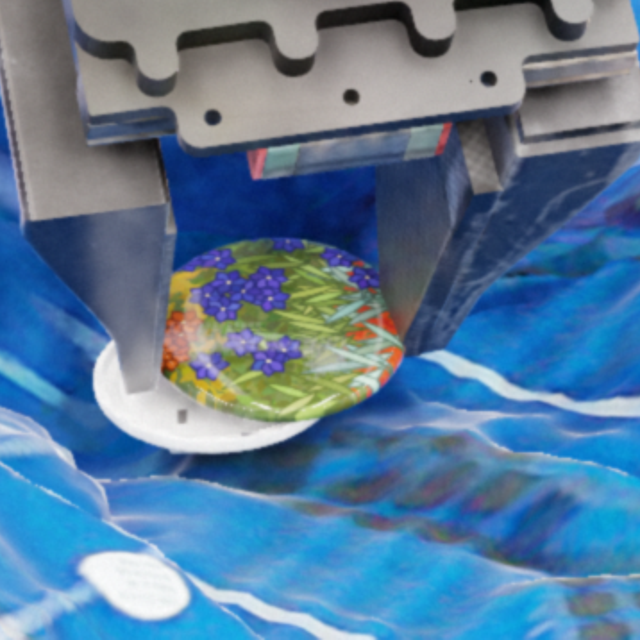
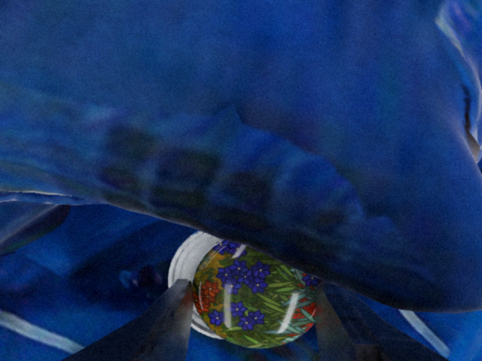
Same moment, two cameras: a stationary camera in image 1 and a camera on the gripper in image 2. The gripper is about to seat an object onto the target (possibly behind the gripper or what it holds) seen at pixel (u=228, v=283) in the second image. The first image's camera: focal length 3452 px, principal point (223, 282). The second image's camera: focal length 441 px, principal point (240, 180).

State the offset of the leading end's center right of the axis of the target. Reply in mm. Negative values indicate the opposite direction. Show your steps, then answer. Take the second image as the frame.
Leading end at (258, 290), target at (228, 283)
Gap along the axis ≈ 5.1 mm
Pushed straight on, it lands at (258, 284)
Its miss has a component of 30.4 px right
Scale that way ≈ 2.92 px/mm
Offset = 30.4 / 2.92 = 10.4 mm
=> 10.4
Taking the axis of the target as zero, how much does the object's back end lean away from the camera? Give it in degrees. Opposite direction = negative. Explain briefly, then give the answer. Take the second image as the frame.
If it were straight, the object would be seen about 22° from end-on
It's seen about 33° from end-on
Its back end leans 33 - 22 = 11° farther from the camera, so its leading end points closer to the camera
=> 11
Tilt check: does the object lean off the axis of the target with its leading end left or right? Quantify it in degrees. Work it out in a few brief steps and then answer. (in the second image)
Leading end at (258, 290)
10 mm back along its center line: (258, 308)
If it were straight, that would be at (258, 302)
The difference has a component of 0.8 px right
At about 3.25 px/mm, that's 0.8 / 3.25 = 0.2 mm
Its back end leans asin(0.2 / 10) = 1° that way, so its leading end points left
=> 1° left
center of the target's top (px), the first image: (217, 368)
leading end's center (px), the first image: (277, 333)
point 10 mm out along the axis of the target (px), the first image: (214, 318)
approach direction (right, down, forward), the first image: [0.05, 0.85, 0.53]
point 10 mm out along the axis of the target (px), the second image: (225, 295)
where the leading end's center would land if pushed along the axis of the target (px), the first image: (278, 359)
